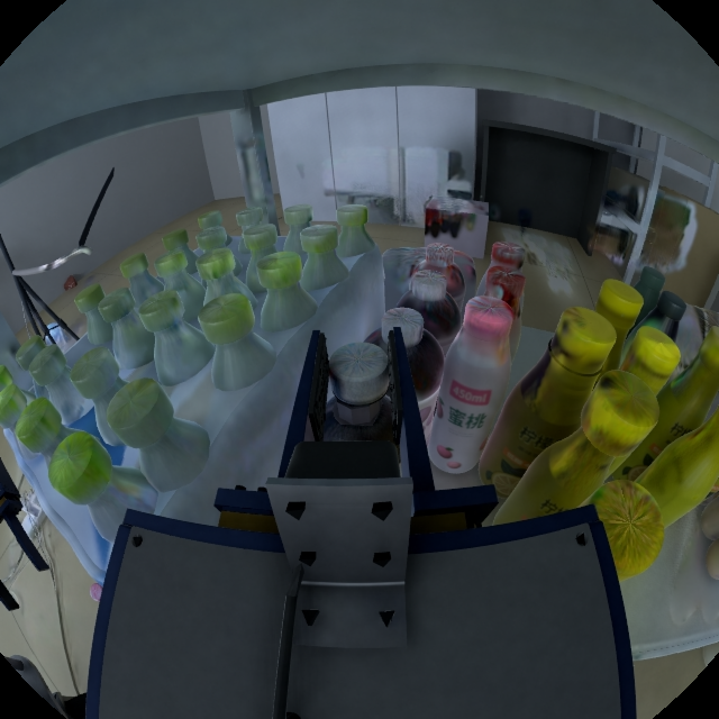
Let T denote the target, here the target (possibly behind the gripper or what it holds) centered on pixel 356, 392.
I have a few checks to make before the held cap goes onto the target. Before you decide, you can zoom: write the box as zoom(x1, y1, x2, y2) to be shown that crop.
zoom(310, 340, 430, 460)
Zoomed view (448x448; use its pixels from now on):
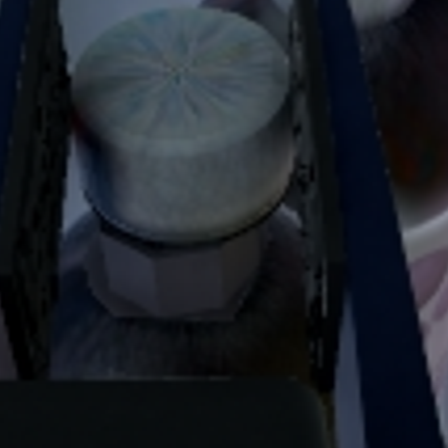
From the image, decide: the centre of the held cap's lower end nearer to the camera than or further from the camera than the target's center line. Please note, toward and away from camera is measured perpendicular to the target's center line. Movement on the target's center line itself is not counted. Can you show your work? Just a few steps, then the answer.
Bottom at (187, 164), target at (173, 194)
Gap along the axis ≈ 11.5 mm
Pushed straight on, it lands at (191, 216)
Its miss has a component of 23.3 px nearer to the camera
Scale that way ≈ 4.81 px/mm
Offset = 23.3 / 4.81 = 4.8 mm
Final answer: Nearer
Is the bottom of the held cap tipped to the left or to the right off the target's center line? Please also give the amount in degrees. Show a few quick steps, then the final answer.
Bottom at (187, 164)
10 mm back along its center line: (182, 116)
If it were straight, that would be at (182, 116)
The difference has a component of 0.4 px to the left
At about 7.02 px/mm, that's 0.4 / 7.02 = 0.1 mm
Its upper end leans asin(0.1 / 10) = 1° that way, so its bottom points to the right
Final answer: 1° right
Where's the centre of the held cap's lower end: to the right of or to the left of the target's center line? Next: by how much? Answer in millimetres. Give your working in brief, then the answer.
Bottom at (187, 164), target at (173, 194)
Gap along the axis ≈ 11.5 mm
Pushed straight on, it lands at (191, 216)
Its miss has a component of 16.0 px to the right
Scale that way ≈ 6.39 px/mm
Offset = 16.0 / 6.39 = 2.5 mm
Final answer: 2.5 mm right
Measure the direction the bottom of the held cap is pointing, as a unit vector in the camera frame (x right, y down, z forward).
[0.07, 0.74, 0.67]
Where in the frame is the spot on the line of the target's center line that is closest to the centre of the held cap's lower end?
(168, 143)
